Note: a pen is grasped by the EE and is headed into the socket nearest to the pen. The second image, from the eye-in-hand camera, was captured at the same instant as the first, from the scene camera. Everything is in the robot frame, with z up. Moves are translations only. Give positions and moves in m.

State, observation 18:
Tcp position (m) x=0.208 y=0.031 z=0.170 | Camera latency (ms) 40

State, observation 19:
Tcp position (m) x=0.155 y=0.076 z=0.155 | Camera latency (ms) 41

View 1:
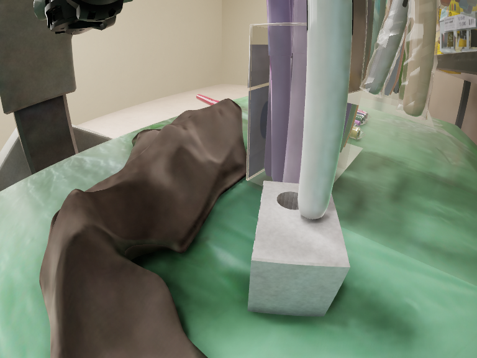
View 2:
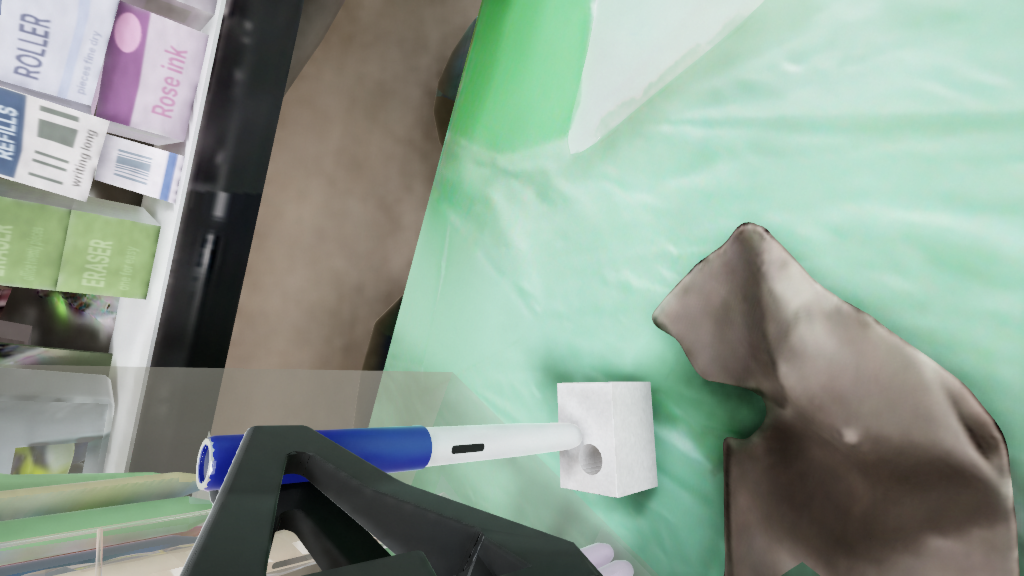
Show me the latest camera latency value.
41 ms
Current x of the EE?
0.155 m
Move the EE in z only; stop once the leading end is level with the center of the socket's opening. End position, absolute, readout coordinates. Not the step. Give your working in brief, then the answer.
Now at x=0.155 y=0.076 z=0.155
Move by x=0.000 y=0.000 z=-0.001
x: 0.155 + 0.000 = 0.155
y: 0.076 + 0.000 = 0.076
z: 0.155 - 0.001 = 0.154
=> x=0.155 y=0.076 z=0.154
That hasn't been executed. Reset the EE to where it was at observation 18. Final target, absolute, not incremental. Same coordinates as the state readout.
x=0.208 y=0.031 z=0.170
